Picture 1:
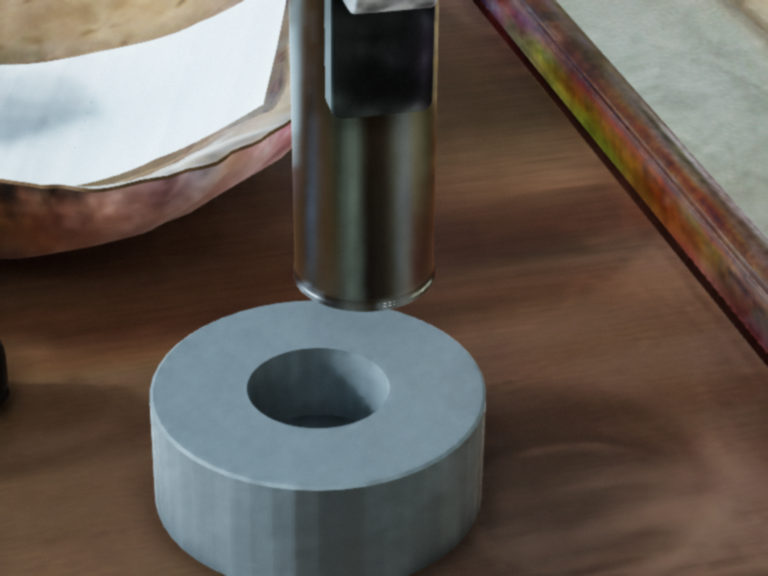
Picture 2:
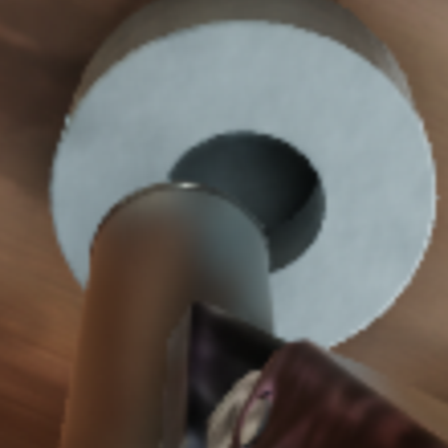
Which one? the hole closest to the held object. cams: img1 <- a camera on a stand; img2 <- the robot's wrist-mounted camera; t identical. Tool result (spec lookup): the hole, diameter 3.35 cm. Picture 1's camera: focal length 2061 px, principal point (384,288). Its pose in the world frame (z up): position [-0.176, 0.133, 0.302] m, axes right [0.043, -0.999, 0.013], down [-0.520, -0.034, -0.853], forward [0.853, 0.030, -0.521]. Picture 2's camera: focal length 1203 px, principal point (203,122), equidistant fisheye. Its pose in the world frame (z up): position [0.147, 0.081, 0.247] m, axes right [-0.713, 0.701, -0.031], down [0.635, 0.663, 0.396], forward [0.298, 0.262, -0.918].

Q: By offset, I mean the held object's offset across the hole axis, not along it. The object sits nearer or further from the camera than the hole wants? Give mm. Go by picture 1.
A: Further, 5.4 mm.
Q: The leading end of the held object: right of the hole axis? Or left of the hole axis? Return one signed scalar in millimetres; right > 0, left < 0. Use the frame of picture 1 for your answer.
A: 10.6
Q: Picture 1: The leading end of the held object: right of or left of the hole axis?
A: right
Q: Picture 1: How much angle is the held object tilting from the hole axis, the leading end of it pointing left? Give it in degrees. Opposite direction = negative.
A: -1
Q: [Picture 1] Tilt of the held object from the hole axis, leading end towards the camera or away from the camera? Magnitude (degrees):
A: 2° away
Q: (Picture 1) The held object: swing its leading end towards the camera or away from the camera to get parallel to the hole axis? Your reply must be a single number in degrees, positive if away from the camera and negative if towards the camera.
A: -2
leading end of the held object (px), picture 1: (364,272)
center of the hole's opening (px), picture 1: (318,386)
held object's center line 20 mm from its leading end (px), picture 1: (364,198)
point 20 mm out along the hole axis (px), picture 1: (317,315)
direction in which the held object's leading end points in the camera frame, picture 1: [0.00, 0.83, 0.55]
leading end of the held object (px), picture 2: (180,261)
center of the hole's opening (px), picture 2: (243,206)
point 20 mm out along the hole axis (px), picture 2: (243,255)
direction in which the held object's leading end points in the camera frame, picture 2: [0.00, -0.38, 0.93]
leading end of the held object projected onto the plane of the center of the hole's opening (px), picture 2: (186,192)
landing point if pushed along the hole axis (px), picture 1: (363,374)
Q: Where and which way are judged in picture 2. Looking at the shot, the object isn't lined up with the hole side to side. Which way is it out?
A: Left
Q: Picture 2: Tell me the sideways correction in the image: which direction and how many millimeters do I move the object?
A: Right, 11.6 mm
